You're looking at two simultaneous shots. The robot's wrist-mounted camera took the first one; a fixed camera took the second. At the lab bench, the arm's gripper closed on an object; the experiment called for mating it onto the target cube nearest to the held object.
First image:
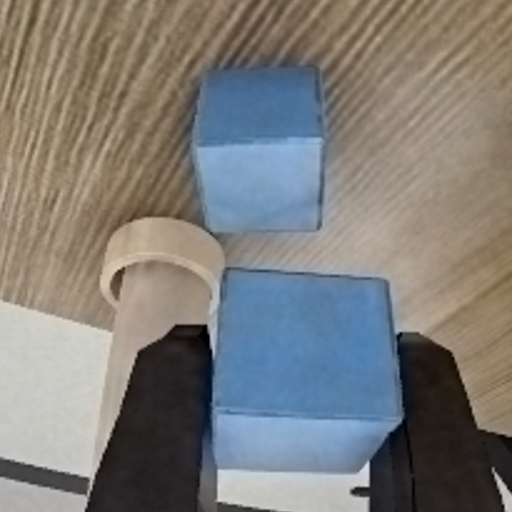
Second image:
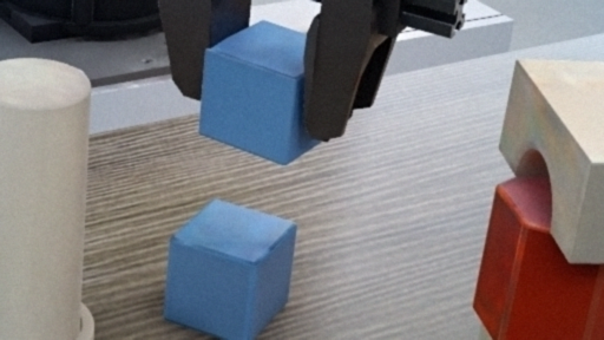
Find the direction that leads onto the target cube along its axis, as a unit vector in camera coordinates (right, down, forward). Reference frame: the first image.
[0.02, -0.86, 0.52]
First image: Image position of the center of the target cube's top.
(261, 191)
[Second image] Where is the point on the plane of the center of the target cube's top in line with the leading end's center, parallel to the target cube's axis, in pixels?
(257, 236)
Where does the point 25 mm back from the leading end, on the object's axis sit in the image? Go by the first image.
(296, 439)
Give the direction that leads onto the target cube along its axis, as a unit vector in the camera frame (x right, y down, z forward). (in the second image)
[-0.11, 0.88, 0.45]
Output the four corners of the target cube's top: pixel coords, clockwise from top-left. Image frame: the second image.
(167, 237), (213, 195), (299, 222), (257, 266)
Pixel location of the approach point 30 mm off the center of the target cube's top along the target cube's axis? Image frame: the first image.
(257, 299)
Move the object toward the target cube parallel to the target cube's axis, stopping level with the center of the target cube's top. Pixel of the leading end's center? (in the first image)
(294, 189)
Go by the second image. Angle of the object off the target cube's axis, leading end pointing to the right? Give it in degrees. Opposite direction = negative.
0
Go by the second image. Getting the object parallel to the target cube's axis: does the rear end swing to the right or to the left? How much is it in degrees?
0°
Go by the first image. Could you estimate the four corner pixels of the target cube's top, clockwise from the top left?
(188, 142), (327, 138), (323, 234), (206, 235)
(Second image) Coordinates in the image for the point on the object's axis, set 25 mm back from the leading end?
(277, 53)
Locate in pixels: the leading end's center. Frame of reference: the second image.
(268, 133)
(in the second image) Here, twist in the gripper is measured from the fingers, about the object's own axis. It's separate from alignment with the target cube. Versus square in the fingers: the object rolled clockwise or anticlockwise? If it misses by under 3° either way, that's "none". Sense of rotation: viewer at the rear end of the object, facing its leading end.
clockwise
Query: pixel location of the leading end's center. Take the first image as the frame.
(295, 316)
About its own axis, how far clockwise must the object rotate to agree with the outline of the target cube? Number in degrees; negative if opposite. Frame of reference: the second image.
-8
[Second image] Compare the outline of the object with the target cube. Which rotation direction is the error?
Clockwise
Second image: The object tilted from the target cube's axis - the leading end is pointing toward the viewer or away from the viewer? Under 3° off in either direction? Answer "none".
none
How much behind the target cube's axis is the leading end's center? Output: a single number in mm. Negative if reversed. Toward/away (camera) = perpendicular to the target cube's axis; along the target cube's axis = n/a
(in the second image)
-2.5
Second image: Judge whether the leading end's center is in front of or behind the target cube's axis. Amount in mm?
in front, 2.5 mm
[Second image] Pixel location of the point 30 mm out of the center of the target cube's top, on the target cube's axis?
(243, 140)
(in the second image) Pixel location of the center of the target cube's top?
(234, 229)
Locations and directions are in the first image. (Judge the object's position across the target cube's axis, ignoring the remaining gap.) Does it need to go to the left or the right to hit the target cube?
left
